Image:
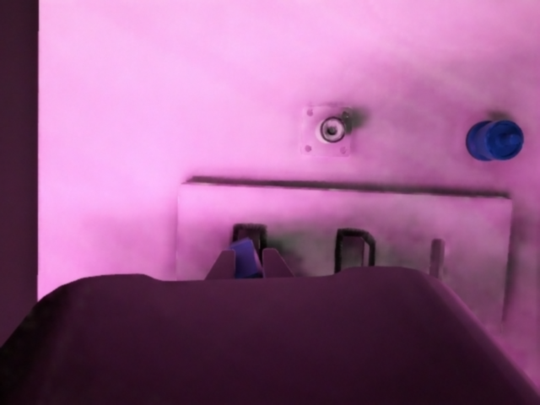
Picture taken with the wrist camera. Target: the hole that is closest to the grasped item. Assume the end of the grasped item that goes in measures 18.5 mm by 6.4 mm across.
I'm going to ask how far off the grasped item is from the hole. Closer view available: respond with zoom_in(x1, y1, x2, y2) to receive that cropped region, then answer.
zoom_in(180, 200, 310, 330)
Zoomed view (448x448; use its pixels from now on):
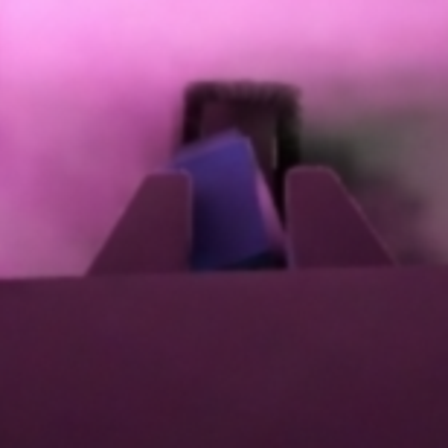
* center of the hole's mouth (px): (236, 199)
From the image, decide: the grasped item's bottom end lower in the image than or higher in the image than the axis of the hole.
lower
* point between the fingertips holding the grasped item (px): (233, 213)
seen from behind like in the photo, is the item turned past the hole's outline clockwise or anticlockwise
anticlockwise
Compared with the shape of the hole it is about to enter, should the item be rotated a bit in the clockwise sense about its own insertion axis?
Yes
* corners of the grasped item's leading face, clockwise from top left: (176, 147), (237, 125), (301, 292), (240, 313)
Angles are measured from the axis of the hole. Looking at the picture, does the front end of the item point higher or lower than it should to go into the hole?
higher
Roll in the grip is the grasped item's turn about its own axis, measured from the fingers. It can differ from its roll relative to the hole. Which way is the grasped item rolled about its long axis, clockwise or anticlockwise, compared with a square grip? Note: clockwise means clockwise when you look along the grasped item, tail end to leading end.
anticlockwise
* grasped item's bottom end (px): (239, 220)
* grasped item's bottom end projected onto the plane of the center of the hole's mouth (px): (239, 216)
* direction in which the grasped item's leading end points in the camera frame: [-0.04, -0.20, 0.98]
